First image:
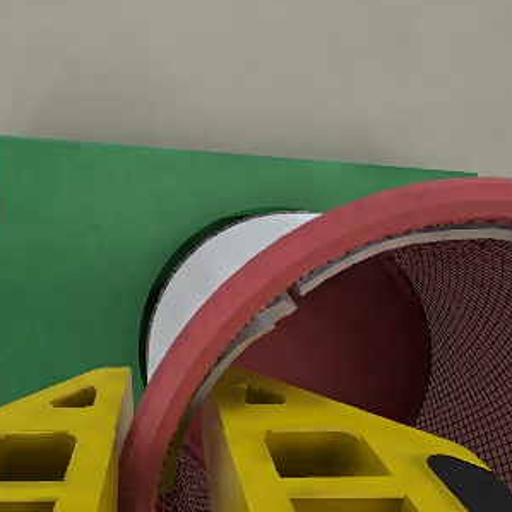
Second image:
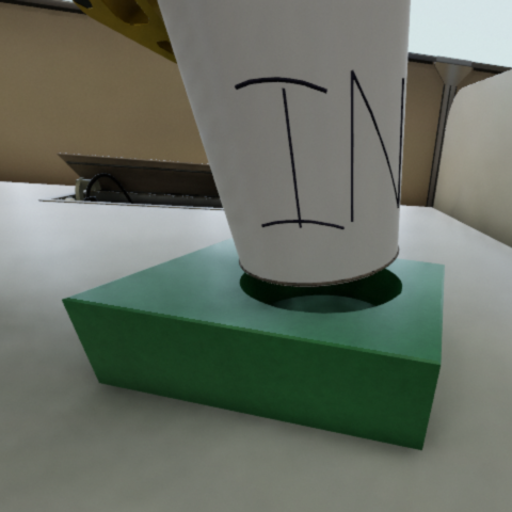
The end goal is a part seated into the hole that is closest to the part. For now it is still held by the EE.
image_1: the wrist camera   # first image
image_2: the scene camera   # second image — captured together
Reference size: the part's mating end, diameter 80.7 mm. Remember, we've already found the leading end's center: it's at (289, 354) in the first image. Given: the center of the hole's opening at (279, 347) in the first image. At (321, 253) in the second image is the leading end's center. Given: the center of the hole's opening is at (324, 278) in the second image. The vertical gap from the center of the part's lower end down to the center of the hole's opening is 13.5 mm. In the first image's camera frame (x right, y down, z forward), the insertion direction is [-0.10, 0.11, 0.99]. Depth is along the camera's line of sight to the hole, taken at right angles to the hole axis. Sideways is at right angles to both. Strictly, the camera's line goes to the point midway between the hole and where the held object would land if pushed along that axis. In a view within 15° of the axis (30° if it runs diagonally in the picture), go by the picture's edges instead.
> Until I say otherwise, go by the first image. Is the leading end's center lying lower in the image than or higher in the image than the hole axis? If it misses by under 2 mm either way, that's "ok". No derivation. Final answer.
ok

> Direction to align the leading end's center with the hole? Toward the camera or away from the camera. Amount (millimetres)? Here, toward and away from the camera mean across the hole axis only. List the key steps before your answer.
The first image: leading end at (289, 354), hole at (279, 347)
The second image: leading end at (321, 253), hole at (324, 278)
Let g be the gap along the axis, d the offset away from the first image's camera, and s the offset downward in the first image
s ≈ 0.7 mm
In the first image it looks 3.2 mm out along the axis: 0.32 g + 0.95 d - 0.01 s = 3.2
In the second image it looks 12.8 mm out along the axis: 0.94 g - 0.21 d - 0.27 s = 12.8
Solving: g = 13.6 mm, d = -1.2 mm
Final answer: Away, 1.2 mm

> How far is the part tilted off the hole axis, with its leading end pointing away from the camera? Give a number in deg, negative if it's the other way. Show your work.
Leading end at (289, 354)
30 mm back along its center line: (321, 387)
If it were straight, that would be at (331, 371)
The difference has a component of 3.7 px toward the camera
At about 4.25 px/mm, that's 3.7 / 4.25 = 0.9 mm
Its back end leans asin(0.9 / 30) = 2° that way, so its leading end points away from the camera
Final answer: 2

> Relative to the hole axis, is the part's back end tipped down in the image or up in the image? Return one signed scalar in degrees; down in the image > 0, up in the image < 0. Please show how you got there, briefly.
Leading end at (289, 354)
30 mm back along its center line: (321, 387)
If it were straight, that would be at (331, 371)
The difference has a component of 18.4 px down in the image
At about 4.4 px/mm, that's 18.4 / 4.4 = 4.2 mm
Its back end leans asin(4.2 / 30) = 8° that way, so its leading end points up in the image
Final answer: 8
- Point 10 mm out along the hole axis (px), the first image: (289, 351)
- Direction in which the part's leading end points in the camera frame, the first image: [-0.02, -0.01, 1.00]
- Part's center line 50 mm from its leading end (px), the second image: (307, 138)
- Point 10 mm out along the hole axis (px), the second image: (324, 260)
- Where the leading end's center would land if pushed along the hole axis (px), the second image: (321, 278)
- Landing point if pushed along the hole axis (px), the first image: (274, 347)

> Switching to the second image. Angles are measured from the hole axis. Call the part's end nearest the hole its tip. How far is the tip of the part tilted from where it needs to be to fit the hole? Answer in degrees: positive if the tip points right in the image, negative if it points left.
+6°
